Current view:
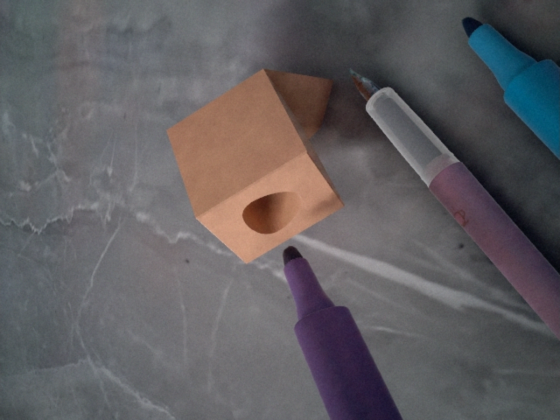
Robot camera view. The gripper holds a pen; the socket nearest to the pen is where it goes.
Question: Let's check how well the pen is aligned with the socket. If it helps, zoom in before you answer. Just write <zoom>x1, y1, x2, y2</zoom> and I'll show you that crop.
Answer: <zoom>180, 130, 450, 400</zoom>
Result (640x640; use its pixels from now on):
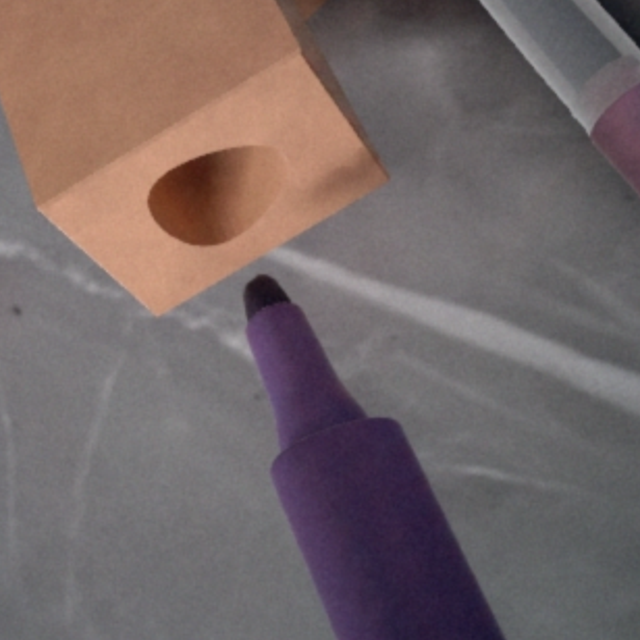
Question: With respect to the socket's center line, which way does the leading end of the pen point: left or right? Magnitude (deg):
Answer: 0°
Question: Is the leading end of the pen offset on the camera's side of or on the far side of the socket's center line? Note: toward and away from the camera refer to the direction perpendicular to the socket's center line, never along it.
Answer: Far side
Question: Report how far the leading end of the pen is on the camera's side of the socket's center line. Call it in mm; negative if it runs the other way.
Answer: -5.3
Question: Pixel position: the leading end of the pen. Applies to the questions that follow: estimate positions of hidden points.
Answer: [256, 275]
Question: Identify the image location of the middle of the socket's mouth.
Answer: [218, 195]
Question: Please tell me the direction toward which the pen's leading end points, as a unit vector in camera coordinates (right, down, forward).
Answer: [-0.33, -0.72, 0.62]
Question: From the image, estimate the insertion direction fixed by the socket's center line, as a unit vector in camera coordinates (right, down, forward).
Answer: [-0.32, -0.72, 0.62]
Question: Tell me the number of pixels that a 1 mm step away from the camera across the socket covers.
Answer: 5.1
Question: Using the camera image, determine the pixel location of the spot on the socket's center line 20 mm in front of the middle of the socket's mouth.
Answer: [275, 323]
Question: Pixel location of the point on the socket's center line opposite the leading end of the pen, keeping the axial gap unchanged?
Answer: [243, 252]
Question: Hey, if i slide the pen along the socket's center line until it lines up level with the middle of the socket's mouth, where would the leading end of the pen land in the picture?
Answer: [231, 218]
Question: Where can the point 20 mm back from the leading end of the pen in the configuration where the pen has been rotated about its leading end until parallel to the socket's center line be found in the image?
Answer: [315, 410]
